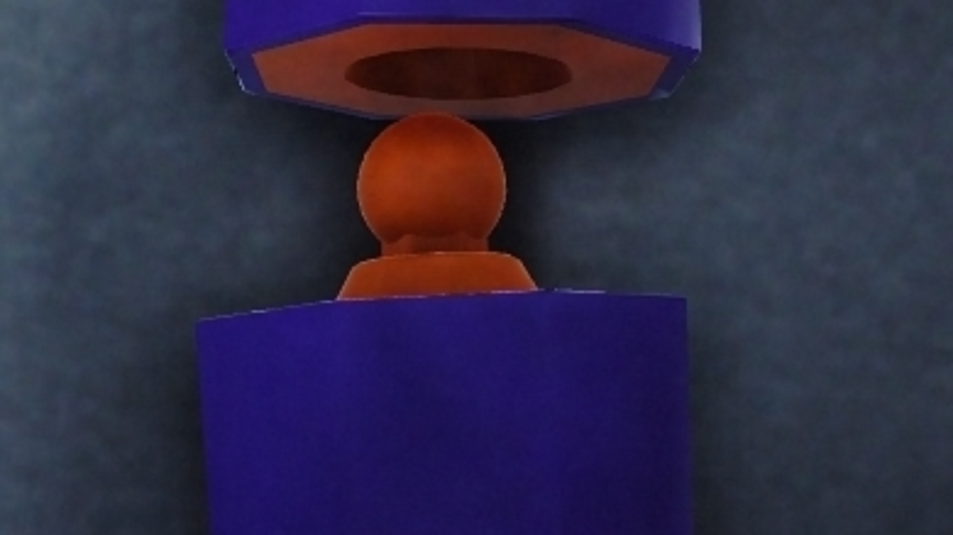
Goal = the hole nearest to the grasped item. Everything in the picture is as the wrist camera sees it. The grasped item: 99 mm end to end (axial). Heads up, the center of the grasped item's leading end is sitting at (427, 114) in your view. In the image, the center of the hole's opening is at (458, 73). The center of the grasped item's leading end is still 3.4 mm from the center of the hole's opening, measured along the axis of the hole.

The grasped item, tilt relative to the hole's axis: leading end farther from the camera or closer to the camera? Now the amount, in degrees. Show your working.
If it were straight, the grasped item would be seen about 79° from end-on
It's seen about 79° from end-on
Its rear end leans 79 - 79 = 0°
So: 0 degrees
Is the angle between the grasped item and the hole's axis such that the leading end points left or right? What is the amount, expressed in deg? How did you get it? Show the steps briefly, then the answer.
Leading end at (427, 114)
20 mm back along its center line: (441, 384)
If it were straight, that would be at (423, 384)
The difference has a component of 17.9 px right
At about 13.7 px/mm, that's 17.9 / 13.7 = 1.3 mm
Its rear end leans asin(1.3 / 20) = 4° that way, so its leading end points left
So: left, 4 degrees
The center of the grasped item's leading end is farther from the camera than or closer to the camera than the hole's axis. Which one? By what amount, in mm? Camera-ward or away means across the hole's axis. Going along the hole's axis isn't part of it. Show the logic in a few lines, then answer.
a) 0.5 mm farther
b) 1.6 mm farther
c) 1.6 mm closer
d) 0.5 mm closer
Leading end at (427, 114), hole at (458, 73)
Gap along the axis ≈ 3.4 mm
Pushed straight in, it lands at (428, 69)
Its miss has a component of 4.5 px closer to the camera
Scale that way ≈ 2.89 px/mm
Offset = 4.5 / 2.89 = 1.6 mm
So: c
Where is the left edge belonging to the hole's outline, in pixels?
(347, 73)
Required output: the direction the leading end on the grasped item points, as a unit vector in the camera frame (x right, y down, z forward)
[-0.05, -0.99, 0.10]
